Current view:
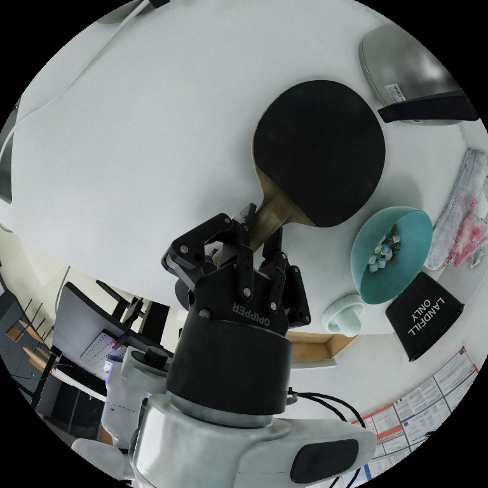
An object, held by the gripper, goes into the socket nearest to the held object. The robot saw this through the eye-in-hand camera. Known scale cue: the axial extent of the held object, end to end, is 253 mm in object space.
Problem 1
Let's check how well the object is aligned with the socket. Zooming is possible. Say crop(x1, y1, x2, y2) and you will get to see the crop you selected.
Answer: crop(190, 180, 320, 310)
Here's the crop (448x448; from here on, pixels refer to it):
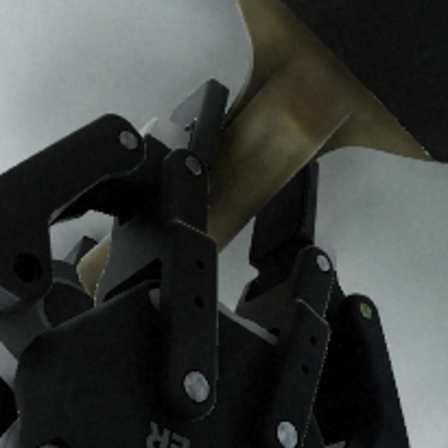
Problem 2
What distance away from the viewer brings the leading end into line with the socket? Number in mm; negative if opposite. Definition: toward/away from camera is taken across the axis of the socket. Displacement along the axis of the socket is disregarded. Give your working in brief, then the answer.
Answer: Leading end at (115, 297), socket at (91, 325)
Gap along the axis ≈ 9.7 mm
Pushed straight in, it lands at (98, 316)
Its miss has a component of 11.0 px away from the viewer
Scale that way ≈ 1.56 px/mm
Offset = 11.0 / 1.56 = 7.1 mm
=> -7.1
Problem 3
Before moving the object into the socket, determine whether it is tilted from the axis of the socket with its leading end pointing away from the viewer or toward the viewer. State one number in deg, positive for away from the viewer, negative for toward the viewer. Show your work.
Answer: If it were straight, the object would be seen about 62° from end-on
It's seen about 65° from end-on
Its back end leans 65 - 62 = 3° away from the viewer, so its leading end points toward the viewer
=> -3
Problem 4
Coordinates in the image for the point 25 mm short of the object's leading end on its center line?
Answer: (165, 244)
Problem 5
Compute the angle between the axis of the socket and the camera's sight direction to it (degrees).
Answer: 59
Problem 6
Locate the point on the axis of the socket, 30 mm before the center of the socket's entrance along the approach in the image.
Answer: (150, 263)
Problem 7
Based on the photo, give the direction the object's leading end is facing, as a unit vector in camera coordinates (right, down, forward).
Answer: [-0.66, 0.71, 0.26]
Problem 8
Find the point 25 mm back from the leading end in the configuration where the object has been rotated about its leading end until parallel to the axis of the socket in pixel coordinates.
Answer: (165, 245)
